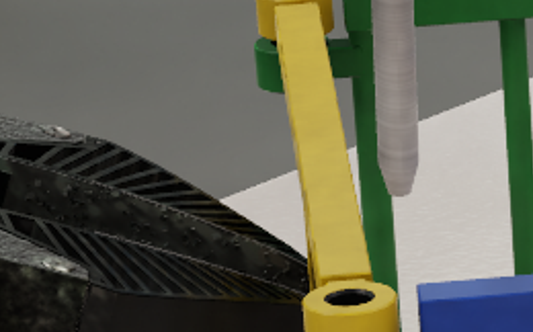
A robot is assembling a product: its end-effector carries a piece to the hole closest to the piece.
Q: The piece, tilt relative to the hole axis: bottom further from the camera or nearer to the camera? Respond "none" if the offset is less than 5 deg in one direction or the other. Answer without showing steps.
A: further
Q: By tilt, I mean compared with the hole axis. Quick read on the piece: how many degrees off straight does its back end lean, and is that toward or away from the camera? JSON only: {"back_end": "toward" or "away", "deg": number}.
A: {"back_end": "toward", "deg": 11.3}
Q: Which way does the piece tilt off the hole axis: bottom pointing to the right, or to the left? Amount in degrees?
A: left, 1.5 deg
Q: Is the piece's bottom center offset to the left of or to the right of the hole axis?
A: right
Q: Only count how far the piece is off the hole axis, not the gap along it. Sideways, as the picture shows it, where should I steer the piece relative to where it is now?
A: Further left
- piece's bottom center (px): [399, 190]
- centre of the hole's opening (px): [349, 297]
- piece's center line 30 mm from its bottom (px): [392, 9]
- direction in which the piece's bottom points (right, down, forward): [0.01, 0.85, 0.53]
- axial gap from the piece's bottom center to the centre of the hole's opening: 16 mm
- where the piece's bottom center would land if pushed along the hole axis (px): [406, 292]
